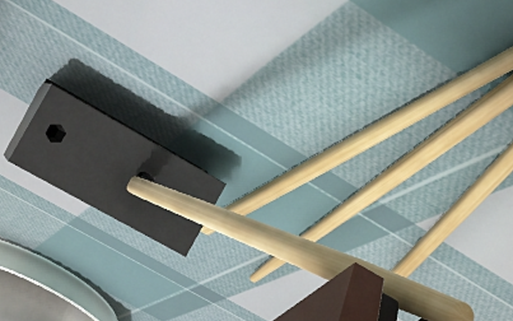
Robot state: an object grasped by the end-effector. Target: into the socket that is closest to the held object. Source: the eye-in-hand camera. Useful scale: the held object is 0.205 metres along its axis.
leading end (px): [136, 186]

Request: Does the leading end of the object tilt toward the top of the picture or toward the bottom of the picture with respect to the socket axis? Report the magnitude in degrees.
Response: down, 2°

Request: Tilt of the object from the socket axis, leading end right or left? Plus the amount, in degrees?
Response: left, 1°

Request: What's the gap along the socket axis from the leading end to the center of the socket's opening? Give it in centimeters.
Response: Hard to tell when looking along the axis: about 0.00 to 3.20 cm. A look from the side would help.
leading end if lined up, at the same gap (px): [146, 183]
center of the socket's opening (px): [144, 182]

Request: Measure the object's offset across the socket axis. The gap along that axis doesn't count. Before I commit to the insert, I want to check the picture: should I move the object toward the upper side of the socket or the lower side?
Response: Move it toward the upper side in the picture.

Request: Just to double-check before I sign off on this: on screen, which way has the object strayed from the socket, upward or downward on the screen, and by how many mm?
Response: Downward, 0.6 mm
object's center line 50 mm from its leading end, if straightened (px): [169, 205]
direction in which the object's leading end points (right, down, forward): [-0.31, -0.10, 0.95]
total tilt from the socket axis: 2°
